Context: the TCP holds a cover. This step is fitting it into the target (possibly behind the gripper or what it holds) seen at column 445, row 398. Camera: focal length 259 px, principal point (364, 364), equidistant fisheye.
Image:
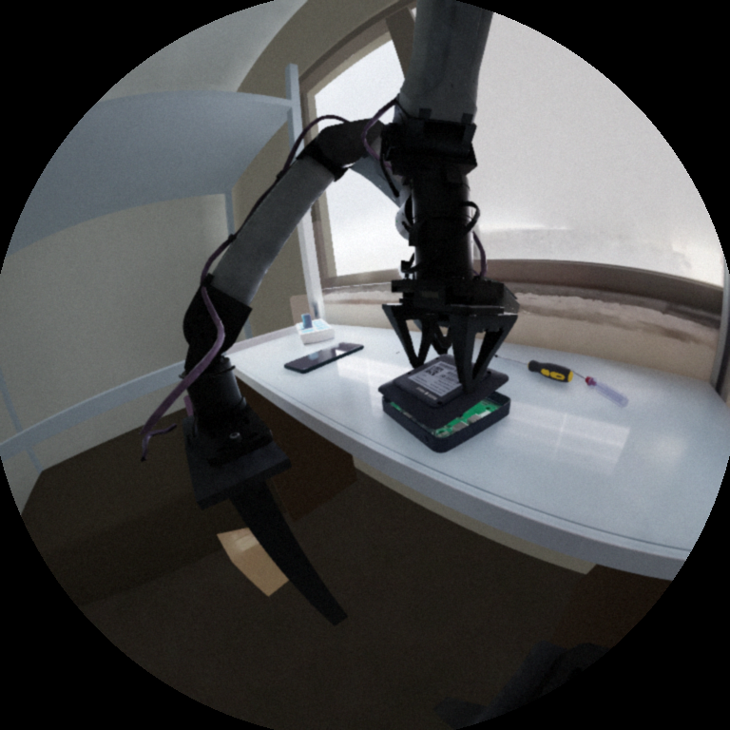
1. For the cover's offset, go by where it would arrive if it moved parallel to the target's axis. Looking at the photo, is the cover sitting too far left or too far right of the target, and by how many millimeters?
Too far left, 4 mm
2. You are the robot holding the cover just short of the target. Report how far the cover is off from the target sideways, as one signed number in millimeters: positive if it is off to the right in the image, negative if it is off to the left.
-4 mm
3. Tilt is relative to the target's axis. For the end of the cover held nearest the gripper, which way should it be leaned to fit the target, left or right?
right
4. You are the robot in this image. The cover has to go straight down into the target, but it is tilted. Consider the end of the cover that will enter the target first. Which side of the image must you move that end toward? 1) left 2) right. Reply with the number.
1
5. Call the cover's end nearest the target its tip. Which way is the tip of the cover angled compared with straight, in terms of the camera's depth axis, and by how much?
Away from the camera, 6°
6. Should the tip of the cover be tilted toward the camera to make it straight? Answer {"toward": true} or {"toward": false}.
{"toward": true}
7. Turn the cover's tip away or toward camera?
toward
